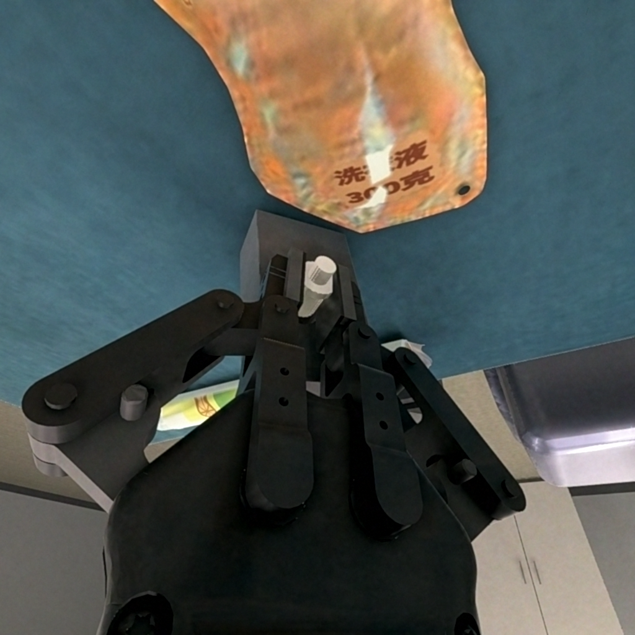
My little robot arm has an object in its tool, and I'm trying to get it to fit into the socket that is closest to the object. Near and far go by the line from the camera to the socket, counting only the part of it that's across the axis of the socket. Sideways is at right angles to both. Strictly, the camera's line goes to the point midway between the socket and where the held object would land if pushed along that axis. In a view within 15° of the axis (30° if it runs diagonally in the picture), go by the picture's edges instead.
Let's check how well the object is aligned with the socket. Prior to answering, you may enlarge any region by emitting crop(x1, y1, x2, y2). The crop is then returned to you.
crop(250, 240, 350, 340)
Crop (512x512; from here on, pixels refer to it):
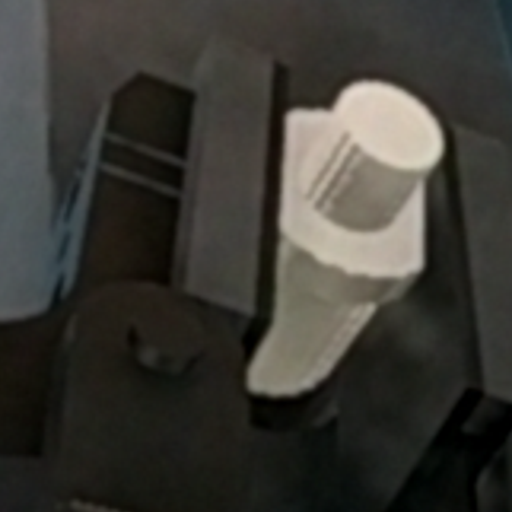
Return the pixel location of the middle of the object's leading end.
(255, 331)
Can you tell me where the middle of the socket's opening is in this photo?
(258, 347)
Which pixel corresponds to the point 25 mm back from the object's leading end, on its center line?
(375, 149)
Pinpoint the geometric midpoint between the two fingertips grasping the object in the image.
(314, 216)
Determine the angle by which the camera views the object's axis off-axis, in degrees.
44°
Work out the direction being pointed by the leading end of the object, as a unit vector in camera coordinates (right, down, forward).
[-0.42, 0.56, 0.72]
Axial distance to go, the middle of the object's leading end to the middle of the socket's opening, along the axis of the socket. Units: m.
0.003 m
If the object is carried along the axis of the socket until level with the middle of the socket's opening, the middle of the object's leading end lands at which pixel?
(242, 351)
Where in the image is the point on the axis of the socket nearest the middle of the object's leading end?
(272, 326)
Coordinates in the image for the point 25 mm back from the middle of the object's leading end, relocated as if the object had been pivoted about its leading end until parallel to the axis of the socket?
(375, 147)
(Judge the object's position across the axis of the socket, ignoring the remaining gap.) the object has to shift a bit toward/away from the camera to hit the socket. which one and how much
away, 2 mm
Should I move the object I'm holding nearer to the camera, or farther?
I should move it farther.
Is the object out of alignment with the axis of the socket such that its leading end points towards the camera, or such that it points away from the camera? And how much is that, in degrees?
0°
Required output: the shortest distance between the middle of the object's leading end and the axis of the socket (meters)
0.002 m
